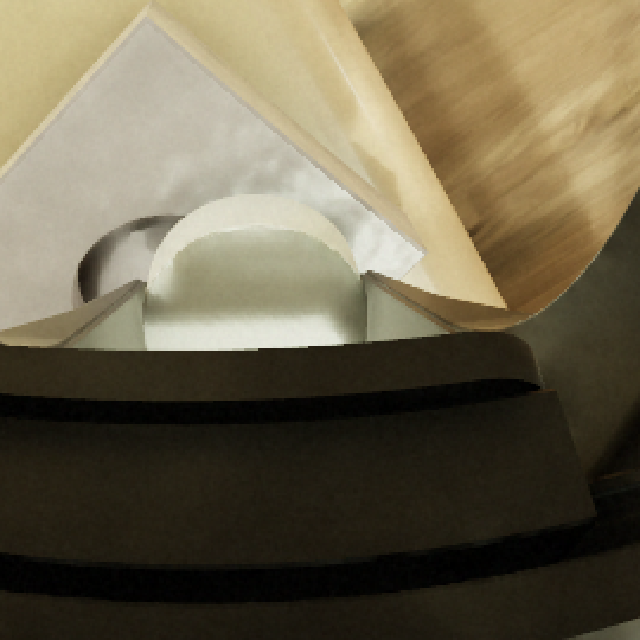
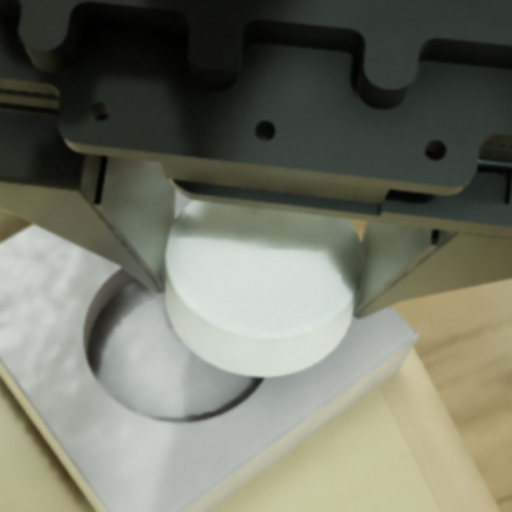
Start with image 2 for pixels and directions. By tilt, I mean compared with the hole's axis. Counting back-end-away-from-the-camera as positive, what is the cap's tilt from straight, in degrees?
4.8 degrees
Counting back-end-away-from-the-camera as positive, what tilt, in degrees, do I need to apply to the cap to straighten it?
-4.8 degrees
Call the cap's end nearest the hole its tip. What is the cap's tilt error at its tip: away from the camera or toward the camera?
The tip is off by 4.8° toward the camera.
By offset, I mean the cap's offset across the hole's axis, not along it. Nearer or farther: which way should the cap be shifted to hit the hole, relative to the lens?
Nearer
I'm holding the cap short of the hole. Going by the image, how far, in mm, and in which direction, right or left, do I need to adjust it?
18.0 mm, left
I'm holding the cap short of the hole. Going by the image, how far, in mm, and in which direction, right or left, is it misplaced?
18.0 mm, right
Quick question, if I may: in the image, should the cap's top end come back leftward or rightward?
It should come back 1.7° rightward.
